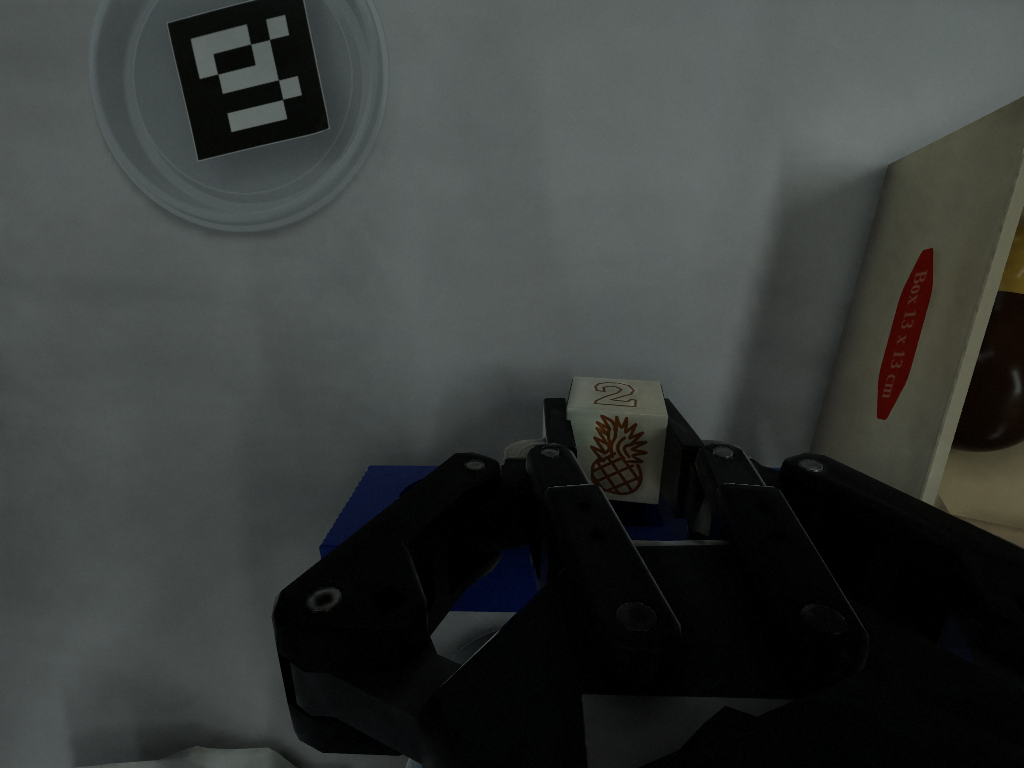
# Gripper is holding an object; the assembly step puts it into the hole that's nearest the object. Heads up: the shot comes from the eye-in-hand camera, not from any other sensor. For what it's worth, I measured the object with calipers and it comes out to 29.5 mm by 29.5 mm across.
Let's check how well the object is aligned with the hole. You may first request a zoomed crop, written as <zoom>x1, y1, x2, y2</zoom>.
<zoom>520, 330, 740, 550</zoom>
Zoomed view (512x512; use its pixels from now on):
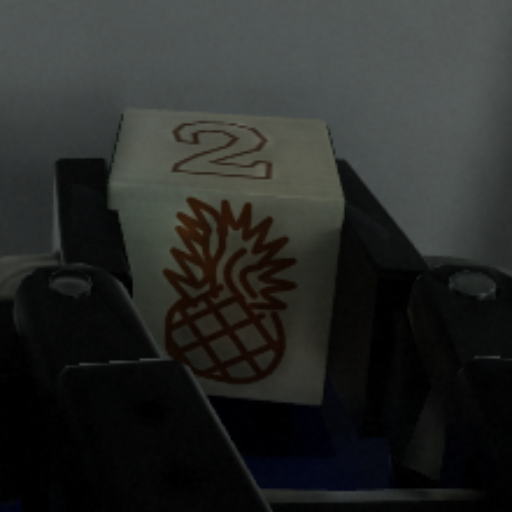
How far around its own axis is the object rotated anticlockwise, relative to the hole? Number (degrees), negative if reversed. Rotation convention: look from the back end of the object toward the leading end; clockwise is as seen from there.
-7.9
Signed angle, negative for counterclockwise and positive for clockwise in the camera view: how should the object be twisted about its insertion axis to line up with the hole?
-7.9°
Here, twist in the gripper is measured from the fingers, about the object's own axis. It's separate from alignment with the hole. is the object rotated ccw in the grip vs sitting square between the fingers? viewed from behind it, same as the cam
no
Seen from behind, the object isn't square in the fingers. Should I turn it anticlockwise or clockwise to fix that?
anticlockwise
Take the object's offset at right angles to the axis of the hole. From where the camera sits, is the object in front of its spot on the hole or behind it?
behind
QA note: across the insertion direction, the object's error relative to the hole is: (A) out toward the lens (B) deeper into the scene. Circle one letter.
B
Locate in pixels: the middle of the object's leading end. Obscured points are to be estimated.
(209, 340)
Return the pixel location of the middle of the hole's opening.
(206, 392)
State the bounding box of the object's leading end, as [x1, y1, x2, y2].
[97, 283, 324, 408]
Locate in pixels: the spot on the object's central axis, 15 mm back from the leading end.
(216, 245)
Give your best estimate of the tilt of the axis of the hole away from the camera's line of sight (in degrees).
57.5
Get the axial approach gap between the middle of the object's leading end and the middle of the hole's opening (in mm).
7.1
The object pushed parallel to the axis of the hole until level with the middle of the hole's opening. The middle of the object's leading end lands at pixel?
(207, 383)
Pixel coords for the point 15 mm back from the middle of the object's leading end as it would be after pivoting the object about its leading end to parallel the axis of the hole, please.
(214, 245)
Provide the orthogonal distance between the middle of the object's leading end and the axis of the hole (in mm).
2.5
